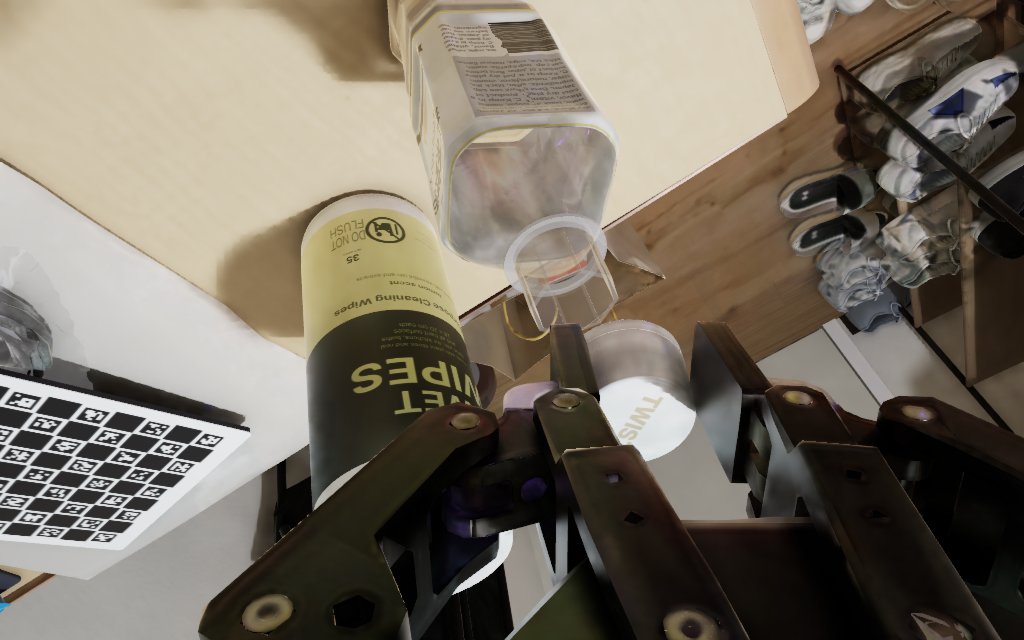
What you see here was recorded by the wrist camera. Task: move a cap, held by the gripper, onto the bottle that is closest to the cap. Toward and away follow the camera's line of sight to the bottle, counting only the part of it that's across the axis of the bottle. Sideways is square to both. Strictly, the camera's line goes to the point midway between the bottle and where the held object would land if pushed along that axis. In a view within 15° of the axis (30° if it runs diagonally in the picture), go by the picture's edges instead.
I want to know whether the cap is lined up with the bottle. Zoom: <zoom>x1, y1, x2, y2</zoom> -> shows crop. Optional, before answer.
<zoom>450, 150, 750, 450</zoom>
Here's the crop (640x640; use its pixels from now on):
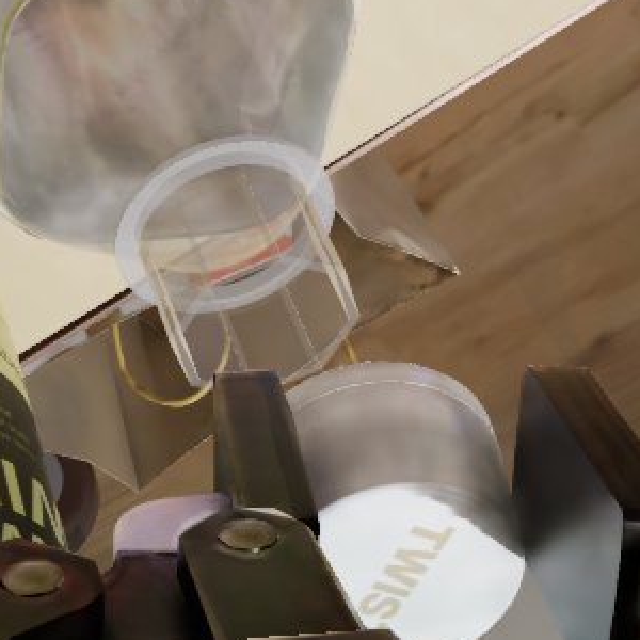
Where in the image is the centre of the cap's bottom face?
(366, 463)
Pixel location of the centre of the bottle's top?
(266, 328)
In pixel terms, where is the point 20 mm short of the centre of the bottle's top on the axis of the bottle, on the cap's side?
(312, 438)
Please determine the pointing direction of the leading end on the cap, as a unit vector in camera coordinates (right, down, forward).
[-0.04, -0.57, 0.82]
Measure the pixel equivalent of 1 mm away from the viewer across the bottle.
4.9
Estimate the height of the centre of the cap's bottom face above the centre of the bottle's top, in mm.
23.1
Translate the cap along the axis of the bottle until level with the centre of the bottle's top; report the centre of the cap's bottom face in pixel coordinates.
(310, 336)
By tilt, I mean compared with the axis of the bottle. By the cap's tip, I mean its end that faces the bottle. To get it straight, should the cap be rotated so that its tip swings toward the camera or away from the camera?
Toward the camera
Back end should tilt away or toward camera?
away
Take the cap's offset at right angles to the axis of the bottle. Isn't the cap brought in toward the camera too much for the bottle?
No
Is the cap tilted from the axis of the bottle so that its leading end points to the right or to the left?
Right
